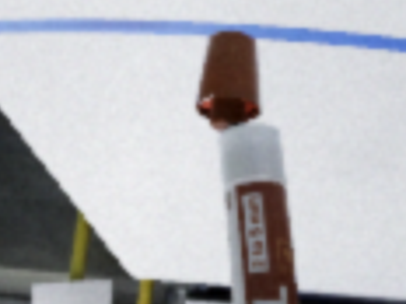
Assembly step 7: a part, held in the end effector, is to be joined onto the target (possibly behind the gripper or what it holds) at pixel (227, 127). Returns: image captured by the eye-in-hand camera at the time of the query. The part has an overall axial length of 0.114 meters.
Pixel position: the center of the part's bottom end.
(249, 135)

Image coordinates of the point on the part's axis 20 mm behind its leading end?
(256, 203)

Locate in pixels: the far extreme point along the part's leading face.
(247, 147)

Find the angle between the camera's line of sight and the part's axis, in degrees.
67

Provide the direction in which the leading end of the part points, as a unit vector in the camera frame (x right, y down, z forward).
[-0.05, -0.97, 0.22]

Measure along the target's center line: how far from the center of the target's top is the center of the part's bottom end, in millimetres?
2.3 mm

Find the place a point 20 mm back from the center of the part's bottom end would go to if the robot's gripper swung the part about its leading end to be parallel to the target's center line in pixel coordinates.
(245, 203)

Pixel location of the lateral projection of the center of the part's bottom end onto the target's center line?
(226, 135)

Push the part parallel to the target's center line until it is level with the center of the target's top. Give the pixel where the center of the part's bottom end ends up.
(249, 128)

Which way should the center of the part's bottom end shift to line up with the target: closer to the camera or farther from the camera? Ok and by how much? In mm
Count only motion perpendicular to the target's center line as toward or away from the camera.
Hard to tell from this view: somewhere between 3.0 mm closer and 8.0 mm farther. I'd look again from closer, or from another side.

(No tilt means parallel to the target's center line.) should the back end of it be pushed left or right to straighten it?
left
